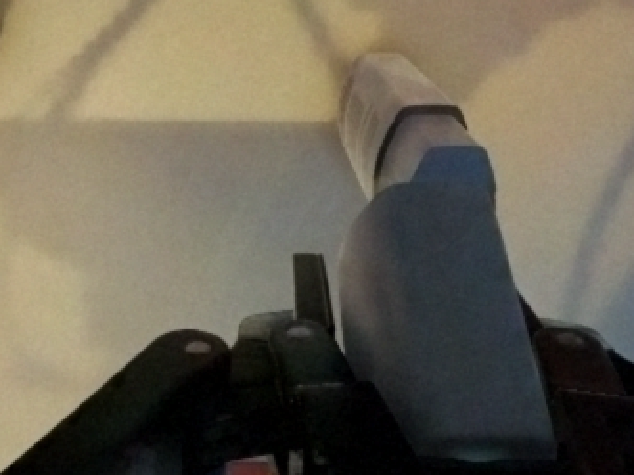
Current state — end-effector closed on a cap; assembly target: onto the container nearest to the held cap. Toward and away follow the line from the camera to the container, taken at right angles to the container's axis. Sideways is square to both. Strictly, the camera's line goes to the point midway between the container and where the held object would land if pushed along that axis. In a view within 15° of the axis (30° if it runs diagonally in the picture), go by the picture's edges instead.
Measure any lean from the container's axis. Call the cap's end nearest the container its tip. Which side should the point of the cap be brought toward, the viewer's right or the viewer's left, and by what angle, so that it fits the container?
The viewer's left, 15°

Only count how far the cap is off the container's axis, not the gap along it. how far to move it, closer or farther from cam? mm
farther, 21.4 mm

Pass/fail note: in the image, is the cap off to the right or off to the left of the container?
Off to the left

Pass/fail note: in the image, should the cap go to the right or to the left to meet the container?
To the right

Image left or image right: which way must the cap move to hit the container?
Image right

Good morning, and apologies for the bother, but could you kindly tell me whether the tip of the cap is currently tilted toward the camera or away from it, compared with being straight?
Toward

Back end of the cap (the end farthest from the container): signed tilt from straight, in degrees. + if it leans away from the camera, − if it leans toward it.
24°

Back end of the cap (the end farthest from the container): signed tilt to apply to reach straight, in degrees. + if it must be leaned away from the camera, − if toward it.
-24°
